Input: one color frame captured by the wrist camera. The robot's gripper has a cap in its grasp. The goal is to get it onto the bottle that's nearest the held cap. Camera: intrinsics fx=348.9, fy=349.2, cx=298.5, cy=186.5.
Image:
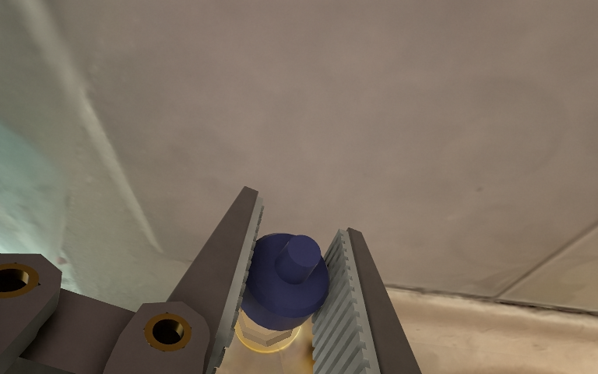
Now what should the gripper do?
Swing the cap's tail end 18 degrees left, pivoting on its leading end. Shift the cap 2.8 mm left and 3.2 mm towards the camera. Then slide it straight on.
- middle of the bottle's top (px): (267, 305)
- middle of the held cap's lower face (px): (277, 287)
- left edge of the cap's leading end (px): (234, 282)
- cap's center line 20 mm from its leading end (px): (301, 254)
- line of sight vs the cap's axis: 30 degrees
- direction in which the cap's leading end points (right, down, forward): [-0.35, 0.62, 0.70]
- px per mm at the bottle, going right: 3.3
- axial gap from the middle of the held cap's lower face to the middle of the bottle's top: 6.4 mm
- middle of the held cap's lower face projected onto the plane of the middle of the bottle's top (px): (276, 295)
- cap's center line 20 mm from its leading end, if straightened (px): (277, 255)
